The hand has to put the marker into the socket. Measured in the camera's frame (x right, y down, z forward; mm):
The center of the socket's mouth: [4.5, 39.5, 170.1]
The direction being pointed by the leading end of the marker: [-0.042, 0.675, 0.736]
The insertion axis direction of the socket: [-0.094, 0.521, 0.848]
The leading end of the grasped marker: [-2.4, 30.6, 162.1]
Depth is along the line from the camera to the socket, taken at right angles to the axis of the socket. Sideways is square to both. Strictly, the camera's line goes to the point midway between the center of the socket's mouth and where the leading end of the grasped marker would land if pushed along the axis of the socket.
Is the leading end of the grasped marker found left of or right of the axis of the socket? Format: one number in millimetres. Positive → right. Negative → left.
-8
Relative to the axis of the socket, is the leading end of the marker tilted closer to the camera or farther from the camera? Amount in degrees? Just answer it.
9.8° closer
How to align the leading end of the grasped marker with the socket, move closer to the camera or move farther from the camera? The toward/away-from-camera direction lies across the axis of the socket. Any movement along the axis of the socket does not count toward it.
closer
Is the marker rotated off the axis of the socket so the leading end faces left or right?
right
